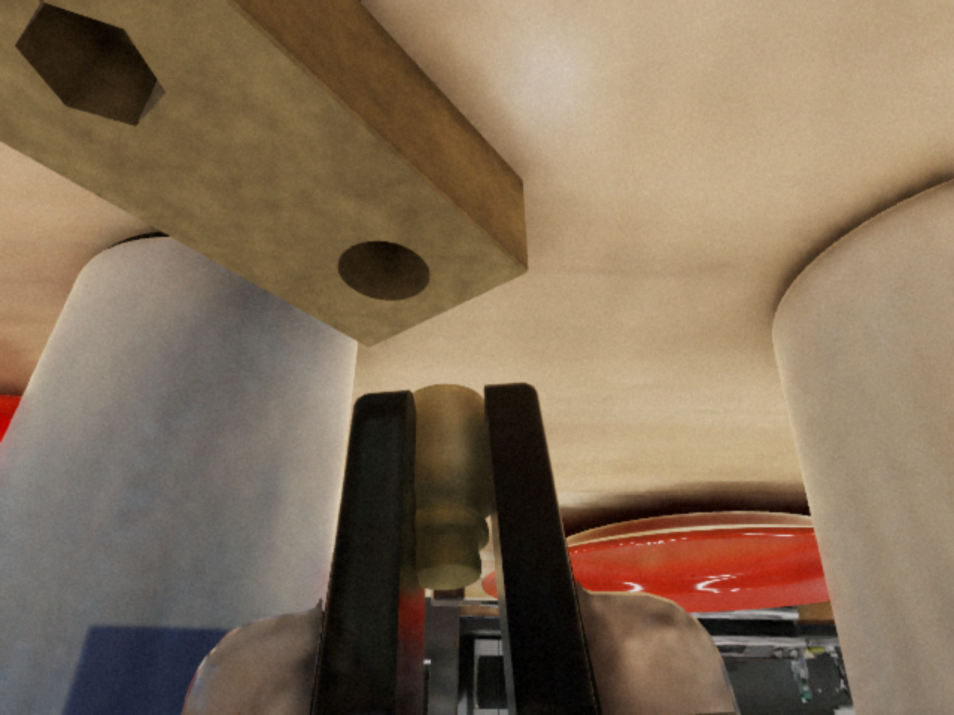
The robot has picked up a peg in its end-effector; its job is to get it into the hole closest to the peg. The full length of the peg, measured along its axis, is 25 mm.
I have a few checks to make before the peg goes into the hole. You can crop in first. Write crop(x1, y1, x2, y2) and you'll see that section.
crop(200, 195, 720, 715)
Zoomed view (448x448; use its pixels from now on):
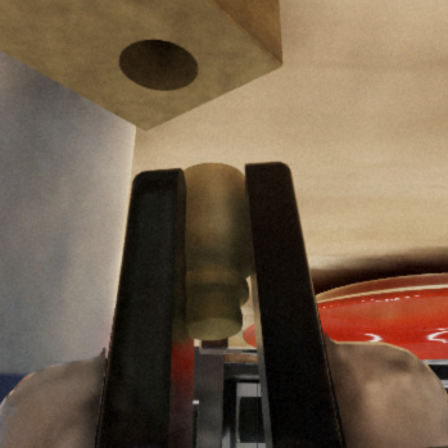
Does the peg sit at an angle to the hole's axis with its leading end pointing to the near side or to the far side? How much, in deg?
Far side, 11°
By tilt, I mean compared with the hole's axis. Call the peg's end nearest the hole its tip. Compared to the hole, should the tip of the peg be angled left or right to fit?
Right.
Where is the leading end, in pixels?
[210, 185]
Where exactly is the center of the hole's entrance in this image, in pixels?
[159, 66]
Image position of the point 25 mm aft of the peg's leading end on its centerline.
[214, 332]
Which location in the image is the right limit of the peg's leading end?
[249, 186]
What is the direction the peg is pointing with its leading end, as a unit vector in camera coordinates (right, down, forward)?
[-0.06, -0.75, 0.66]
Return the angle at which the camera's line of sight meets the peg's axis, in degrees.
54°
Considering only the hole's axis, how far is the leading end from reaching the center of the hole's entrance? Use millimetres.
25.3 mm
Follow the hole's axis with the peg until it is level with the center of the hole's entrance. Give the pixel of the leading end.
[213, 69]
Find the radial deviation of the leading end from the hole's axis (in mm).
10.8 mm
